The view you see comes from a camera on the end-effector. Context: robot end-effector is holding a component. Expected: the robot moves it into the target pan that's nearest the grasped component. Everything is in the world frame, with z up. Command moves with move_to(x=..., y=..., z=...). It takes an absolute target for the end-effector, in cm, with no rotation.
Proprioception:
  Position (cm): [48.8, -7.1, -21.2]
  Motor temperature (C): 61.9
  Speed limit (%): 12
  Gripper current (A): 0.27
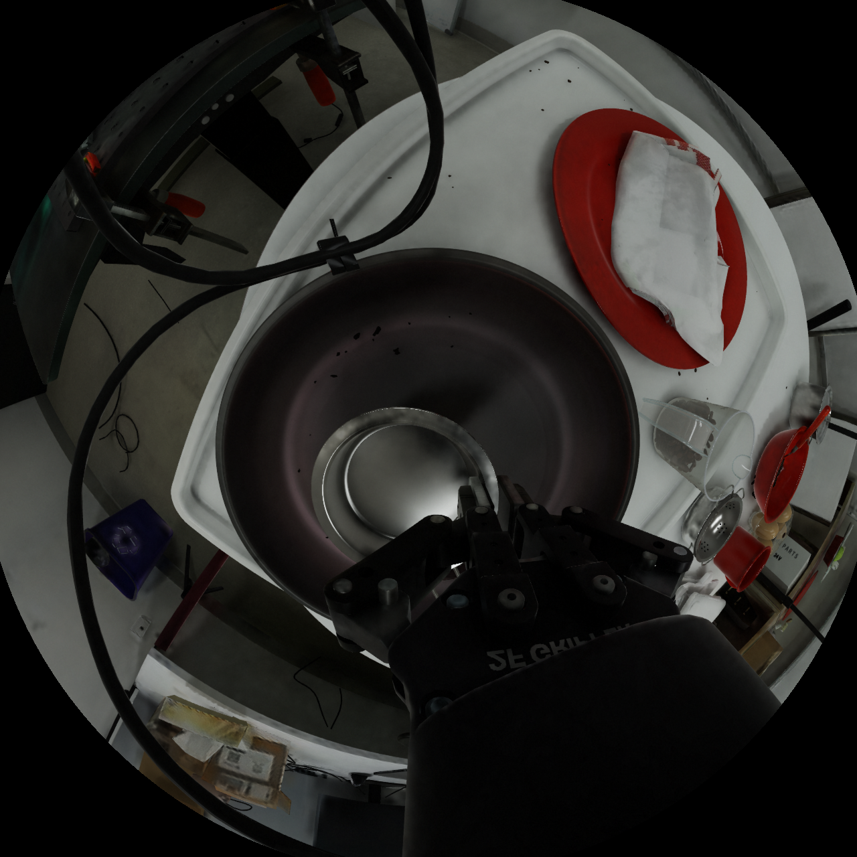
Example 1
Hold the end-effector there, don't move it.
move_to(x=48.8, y=-7.1, z=-21.2)

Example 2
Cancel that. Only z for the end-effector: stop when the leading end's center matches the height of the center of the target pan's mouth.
move_to(x=48.8, y=-7.1, z=-21.8)
